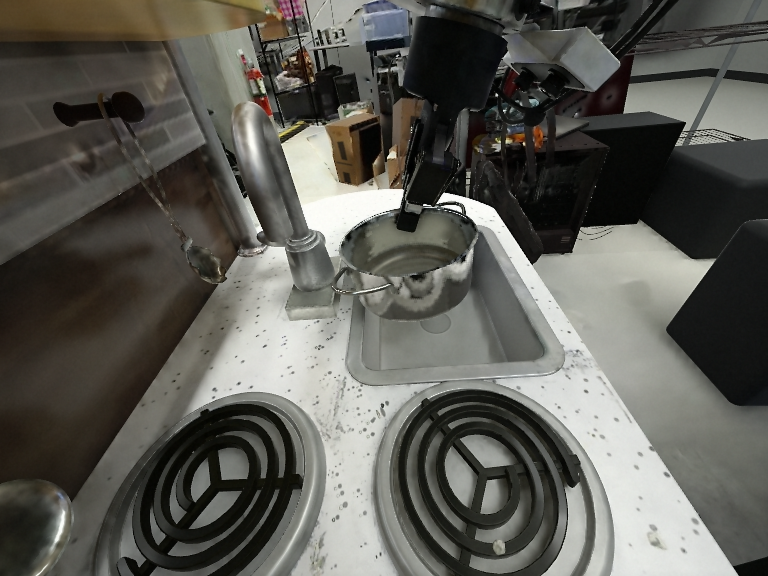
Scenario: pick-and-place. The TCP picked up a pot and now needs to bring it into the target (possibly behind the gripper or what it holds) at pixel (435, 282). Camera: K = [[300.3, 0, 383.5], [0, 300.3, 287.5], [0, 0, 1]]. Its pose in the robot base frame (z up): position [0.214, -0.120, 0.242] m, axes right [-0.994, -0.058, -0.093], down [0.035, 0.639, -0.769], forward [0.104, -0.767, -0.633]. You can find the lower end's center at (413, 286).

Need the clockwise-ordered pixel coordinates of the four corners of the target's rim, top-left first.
(369, 237), (480, 228), (550, 359), (361, 371)
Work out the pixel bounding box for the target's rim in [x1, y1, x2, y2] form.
[361, 228, 550, 371]
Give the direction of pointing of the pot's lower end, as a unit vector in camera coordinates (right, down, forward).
[0.17, 0.78, 0.61]
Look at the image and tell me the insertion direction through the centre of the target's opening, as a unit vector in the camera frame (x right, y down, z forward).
[0.09, 0.77, 0.63]
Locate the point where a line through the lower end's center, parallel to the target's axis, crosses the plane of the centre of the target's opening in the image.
(413, 295)
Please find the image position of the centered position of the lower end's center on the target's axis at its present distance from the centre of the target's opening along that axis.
(435, 273)
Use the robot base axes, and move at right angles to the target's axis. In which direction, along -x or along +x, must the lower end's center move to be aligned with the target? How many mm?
24.9 mm -x
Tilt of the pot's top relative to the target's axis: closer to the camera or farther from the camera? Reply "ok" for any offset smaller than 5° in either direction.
ok
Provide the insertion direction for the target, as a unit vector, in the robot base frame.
[0.00, 0.00, -1.00]
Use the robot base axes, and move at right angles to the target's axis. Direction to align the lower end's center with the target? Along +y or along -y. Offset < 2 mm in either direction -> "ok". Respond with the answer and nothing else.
-y
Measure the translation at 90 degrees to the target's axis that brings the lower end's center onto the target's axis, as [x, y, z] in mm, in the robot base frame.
[-24.9, -22.3, 0.0]
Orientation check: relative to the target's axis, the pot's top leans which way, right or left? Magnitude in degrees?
5° left
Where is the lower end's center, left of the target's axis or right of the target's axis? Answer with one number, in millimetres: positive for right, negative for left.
-24.0
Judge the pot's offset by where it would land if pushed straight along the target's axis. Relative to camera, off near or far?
Near
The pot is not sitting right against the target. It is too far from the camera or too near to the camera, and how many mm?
Too near to the camera, by 23.3 mm.
